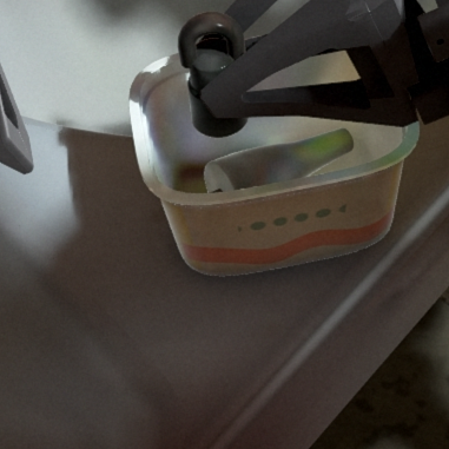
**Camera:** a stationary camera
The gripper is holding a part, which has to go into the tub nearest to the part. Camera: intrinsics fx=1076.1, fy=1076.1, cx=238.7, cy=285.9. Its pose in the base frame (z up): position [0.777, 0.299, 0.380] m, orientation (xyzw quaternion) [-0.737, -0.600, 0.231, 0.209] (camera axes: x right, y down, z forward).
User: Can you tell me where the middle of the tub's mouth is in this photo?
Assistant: (269, 108)
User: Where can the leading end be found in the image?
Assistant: (220, 118)
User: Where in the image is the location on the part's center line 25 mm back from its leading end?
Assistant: (214, 72)
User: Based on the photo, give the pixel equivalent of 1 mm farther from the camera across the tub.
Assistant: 1.7
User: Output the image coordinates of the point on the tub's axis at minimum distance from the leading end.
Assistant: (269, 104)
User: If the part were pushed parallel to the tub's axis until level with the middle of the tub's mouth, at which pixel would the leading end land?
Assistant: (220, 122)
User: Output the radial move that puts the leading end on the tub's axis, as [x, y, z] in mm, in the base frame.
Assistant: [-2.7, 21.2, 0.0]
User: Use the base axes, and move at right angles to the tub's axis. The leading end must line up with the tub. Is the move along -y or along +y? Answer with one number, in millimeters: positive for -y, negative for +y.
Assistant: -21.2
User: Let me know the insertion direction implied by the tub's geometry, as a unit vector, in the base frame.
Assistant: [0.00, 0.00, -1.00]
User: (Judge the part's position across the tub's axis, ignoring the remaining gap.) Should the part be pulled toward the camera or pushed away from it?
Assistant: pushed
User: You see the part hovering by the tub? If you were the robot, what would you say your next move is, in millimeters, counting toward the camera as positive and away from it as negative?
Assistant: -4.7 mm
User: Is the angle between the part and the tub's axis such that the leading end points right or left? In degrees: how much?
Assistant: 1° left
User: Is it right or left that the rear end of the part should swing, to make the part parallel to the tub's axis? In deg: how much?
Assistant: 1° left
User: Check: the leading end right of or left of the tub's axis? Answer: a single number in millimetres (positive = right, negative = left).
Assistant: -20.8
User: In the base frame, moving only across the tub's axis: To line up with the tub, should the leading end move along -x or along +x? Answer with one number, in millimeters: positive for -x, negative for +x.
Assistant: 2.7
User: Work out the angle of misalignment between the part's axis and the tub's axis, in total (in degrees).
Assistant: 1
